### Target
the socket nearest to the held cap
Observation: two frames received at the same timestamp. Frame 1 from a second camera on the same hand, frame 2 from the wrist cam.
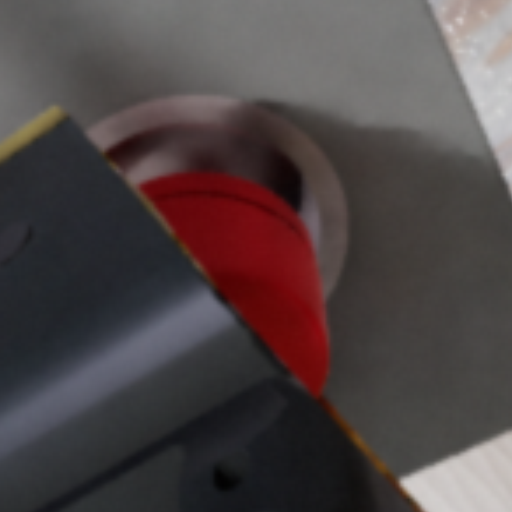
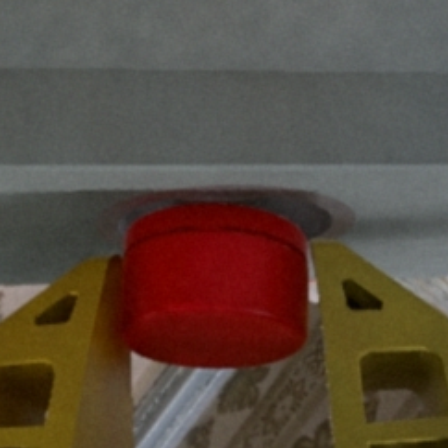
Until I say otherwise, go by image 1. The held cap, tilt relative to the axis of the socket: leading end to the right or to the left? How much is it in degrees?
8° right

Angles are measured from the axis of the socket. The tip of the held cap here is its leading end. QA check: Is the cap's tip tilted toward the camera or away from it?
The tip is tilted 6° toward the camera.

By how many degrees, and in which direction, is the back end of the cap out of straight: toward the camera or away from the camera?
6°, away from the camera

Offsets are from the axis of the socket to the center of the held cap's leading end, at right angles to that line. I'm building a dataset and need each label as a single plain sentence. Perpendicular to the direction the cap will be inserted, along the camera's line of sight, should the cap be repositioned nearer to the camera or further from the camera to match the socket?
It should be repositioned nearer to the camera.

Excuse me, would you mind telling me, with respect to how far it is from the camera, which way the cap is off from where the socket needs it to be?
Too far from the camera
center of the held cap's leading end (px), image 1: [198, 263]
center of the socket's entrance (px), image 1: [187, 243]
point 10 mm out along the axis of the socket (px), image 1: [198, 291]
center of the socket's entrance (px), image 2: [224, 227]
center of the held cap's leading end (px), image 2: [215, 244]
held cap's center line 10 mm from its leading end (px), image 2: [213, 302]
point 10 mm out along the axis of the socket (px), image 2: [226, 287]
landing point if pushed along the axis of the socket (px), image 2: [215, 228]
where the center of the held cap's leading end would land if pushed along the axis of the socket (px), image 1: [195, 250]

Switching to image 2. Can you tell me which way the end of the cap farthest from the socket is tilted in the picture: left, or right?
Left

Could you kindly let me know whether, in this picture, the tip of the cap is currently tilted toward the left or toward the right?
The tip is tilted toward the right.
